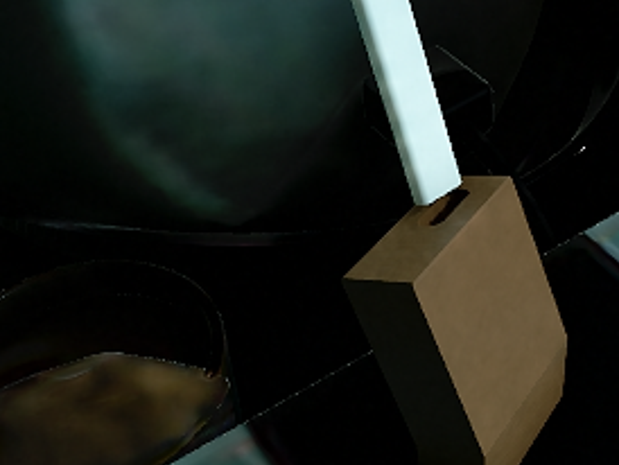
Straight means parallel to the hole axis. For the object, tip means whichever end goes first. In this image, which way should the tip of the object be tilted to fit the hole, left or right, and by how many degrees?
Right, 4 degrees
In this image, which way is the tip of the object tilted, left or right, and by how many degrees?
Left, 4 degrees
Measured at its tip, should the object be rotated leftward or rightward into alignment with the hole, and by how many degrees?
Rightward, 4°
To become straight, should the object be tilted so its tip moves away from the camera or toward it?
It should be tilted so its tip moves away from the camera.
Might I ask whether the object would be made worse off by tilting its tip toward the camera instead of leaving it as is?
Yes
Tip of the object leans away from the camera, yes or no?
No
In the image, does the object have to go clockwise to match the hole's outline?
No.
